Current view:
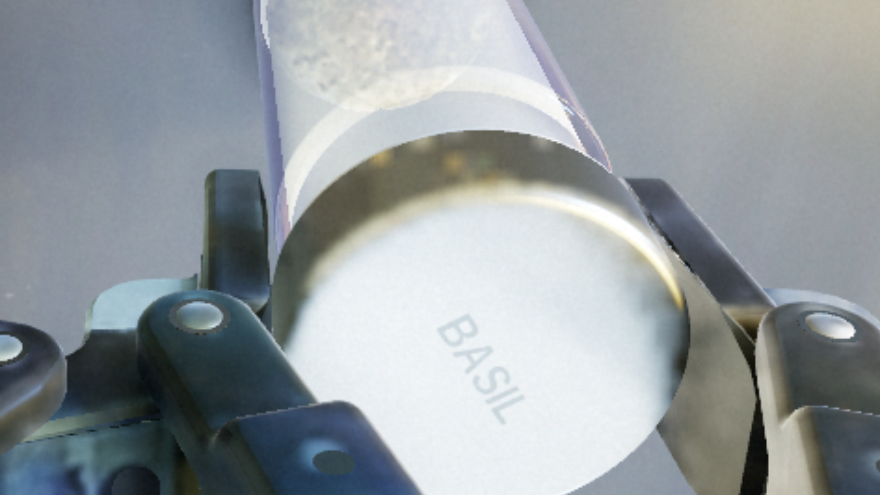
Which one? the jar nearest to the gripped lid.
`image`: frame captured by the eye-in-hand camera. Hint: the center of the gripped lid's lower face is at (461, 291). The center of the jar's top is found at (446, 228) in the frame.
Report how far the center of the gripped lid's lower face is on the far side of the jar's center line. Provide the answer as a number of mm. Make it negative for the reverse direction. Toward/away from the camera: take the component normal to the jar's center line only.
-1.1
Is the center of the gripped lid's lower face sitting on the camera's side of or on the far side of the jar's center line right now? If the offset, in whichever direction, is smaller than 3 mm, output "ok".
ok
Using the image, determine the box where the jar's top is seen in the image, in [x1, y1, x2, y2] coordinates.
[279, 79, 614, 362]
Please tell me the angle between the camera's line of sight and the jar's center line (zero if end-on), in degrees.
35°
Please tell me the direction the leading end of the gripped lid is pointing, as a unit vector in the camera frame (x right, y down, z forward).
[-0.04, -0.47, 0.88]
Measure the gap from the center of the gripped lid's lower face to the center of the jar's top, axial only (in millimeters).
14.7 mm
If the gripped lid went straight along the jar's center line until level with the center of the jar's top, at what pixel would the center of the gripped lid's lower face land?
(441, 223)
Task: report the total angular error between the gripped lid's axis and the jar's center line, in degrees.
1°
